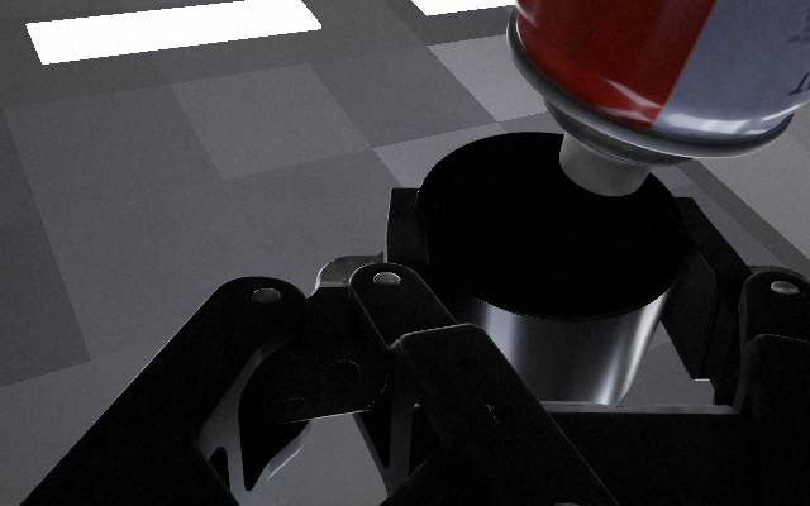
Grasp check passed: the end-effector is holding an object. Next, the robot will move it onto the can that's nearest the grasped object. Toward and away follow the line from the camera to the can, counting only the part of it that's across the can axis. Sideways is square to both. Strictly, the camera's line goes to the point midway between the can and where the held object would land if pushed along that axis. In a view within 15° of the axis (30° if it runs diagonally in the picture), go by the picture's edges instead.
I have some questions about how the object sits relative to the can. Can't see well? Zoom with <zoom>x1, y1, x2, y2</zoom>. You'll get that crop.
<zoom>380, 70, 810, 500</zoom>
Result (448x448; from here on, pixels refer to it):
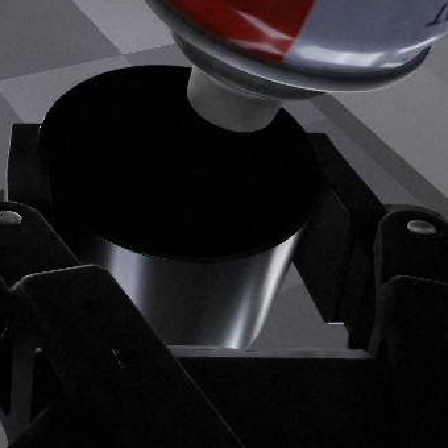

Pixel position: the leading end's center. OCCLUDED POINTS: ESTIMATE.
(177, 150)

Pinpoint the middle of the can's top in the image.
(229, 104)

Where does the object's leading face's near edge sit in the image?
(134, 250)

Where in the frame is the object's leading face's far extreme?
(212, 71)

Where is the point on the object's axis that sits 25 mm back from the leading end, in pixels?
(158, 238)

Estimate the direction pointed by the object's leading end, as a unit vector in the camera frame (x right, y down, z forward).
[0.03, -0.69, -0.72]

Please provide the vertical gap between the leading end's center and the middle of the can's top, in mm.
7.3 mm

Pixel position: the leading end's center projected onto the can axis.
(215, 133)

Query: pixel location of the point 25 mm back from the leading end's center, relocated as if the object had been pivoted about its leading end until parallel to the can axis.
(141, 238)

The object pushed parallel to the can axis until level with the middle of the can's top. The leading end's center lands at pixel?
(190, 121)

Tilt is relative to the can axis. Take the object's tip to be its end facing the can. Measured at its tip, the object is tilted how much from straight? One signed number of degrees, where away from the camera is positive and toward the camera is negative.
-4.1°

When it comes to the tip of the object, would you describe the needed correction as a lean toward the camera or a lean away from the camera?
Away

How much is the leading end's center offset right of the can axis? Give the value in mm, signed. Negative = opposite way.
-5.3

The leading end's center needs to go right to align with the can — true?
Yes

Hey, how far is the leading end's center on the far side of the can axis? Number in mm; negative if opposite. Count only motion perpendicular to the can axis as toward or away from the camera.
-9.3

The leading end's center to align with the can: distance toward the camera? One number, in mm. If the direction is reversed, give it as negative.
-9.3

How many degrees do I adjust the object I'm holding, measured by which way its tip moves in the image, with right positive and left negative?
7.4°

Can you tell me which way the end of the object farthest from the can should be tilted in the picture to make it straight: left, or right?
Left
